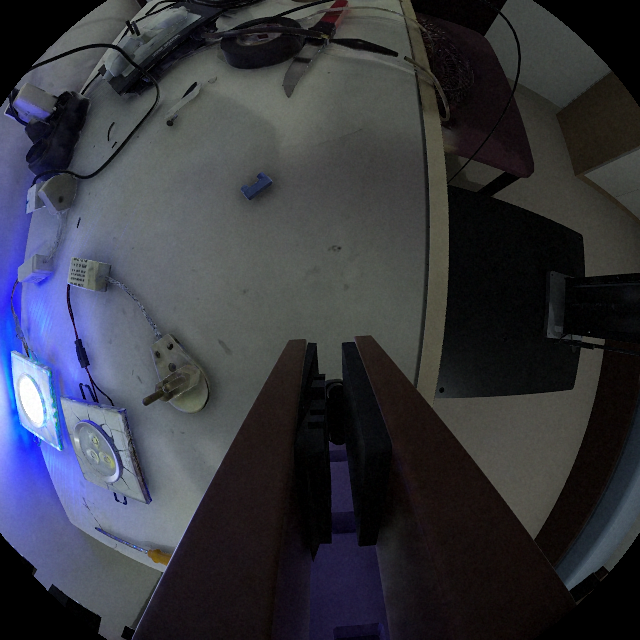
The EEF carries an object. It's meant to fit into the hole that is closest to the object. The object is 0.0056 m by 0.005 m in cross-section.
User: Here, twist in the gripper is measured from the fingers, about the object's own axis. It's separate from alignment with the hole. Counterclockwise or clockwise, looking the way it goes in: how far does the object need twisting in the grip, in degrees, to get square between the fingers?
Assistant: clockwise, 11 degrees
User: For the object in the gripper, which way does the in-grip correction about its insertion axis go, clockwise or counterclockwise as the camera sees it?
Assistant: clockwise
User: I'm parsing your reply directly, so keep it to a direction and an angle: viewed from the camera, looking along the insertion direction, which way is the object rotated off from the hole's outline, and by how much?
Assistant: counterclockwise 11°
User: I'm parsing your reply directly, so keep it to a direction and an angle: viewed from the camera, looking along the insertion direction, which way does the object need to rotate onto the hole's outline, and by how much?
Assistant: clockwise 11°
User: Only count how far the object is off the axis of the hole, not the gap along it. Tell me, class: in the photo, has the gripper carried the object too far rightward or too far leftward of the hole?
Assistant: It has carried it too far leftward.
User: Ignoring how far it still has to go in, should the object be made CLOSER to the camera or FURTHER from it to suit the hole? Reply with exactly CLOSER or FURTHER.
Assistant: FURTHER
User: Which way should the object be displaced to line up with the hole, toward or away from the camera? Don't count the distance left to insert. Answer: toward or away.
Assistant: away
